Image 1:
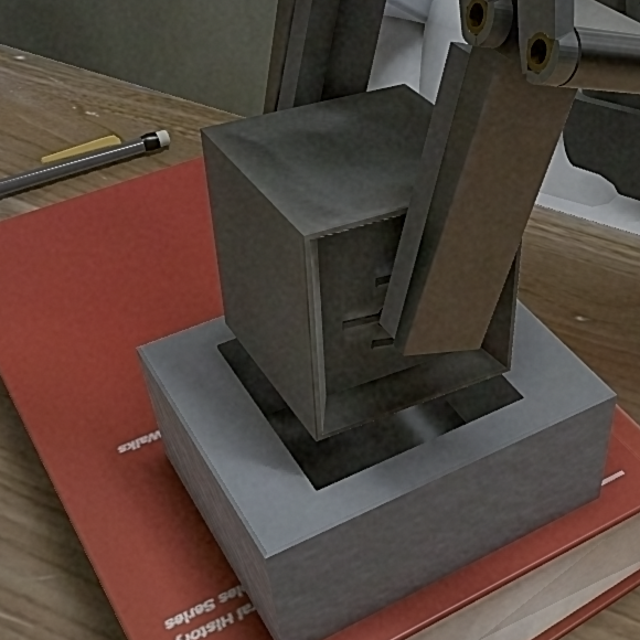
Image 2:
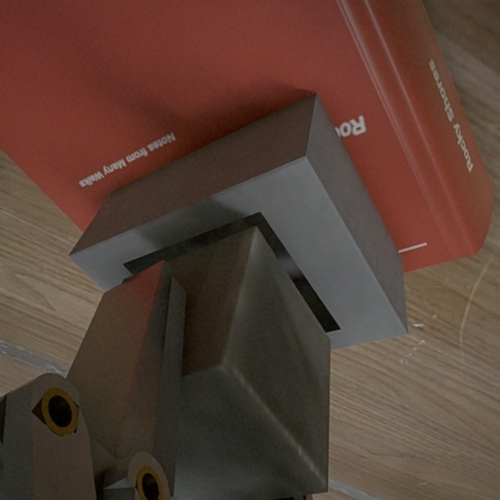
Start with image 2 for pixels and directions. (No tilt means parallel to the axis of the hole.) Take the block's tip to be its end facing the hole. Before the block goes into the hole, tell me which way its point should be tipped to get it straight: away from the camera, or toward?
Toward

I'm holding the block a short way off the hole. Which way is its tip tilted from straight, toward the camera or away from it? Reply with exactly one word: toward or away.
away

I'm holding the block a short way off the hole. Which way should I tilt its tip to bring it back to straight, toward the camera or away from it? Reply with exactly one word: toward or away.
toward

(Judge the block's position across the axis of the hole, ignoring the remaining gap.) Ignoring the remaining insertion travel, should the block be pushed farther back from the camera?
Yes.

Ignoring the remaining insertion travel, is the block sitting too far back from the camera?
No.
